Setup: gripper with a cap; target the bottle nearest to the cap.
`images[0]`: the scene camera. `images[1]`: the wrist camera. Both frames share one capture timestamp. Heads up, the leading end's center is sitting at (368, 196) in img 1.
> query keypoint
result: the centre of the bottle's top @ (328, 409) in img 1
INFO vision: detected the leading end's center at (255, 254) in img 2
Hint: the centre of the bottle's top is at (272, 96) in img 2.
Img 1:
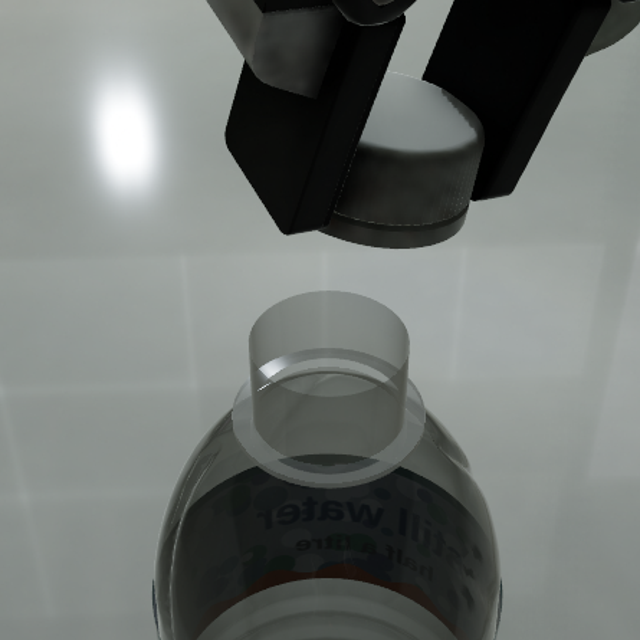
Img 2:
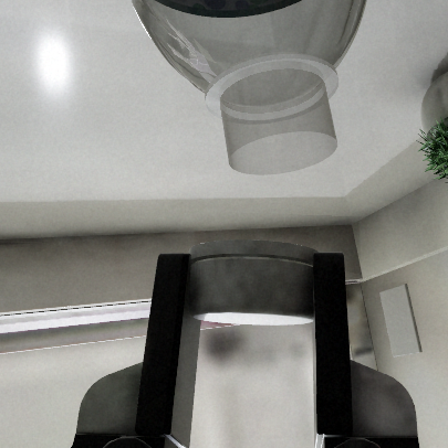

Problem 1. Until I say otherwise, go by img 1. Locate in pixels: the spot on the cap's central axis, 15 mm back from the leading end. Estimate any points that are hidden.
(388, 106)
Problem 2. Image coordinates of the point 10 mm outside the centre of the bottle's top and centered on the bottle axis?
(329, 364)
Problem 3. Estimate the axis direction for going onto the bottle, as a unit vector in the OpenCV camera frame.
[-0.02, 0.75, 0.66]
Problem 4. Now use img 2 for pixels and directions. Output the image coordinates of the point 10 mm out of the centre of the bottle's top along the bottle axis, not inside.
(279, 135)
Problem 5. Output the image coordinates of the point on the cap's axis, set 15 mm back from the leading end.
(252, 320)
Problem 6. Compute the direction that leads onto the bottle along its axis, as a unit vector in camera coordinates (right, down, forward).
[-0.16, -0.95, 0.27]
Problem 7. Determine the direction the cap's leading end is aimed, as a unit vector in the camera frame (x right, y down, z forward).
[0.03, -0.96, 0.27]
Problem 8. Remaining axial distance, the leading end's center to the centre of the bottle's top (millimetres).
35.8 mm
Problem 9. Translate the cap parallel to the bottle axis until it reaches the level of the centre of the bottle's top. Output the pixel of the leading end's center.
(233, 113)
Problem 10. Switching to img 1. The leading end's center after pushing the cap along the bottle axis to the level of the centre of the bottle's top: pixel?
(362, 369)
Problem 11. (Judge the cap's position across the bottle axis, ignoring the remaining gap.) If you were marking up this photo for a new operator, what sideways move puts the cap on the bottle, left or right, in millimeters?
Left, 5.6 mm
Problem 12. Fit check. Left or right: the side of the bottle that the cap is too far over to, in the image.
Right
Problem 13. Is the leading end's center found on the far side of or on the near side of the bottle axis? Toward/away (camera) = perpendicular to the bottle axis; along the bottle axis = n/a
Far side
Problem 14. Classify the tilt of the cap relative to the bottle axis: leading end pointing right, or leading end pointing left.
Left
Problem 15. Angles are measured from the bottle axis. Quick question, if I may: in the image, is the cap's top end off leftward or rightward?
It is off 9.6° rightward.
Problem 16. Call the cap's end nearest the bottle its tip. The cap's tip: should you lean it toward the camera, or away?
away
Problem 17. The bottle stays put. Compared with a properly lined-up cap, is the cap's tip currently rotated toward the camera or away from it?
The tip is rotated 5.7° toward the camera.
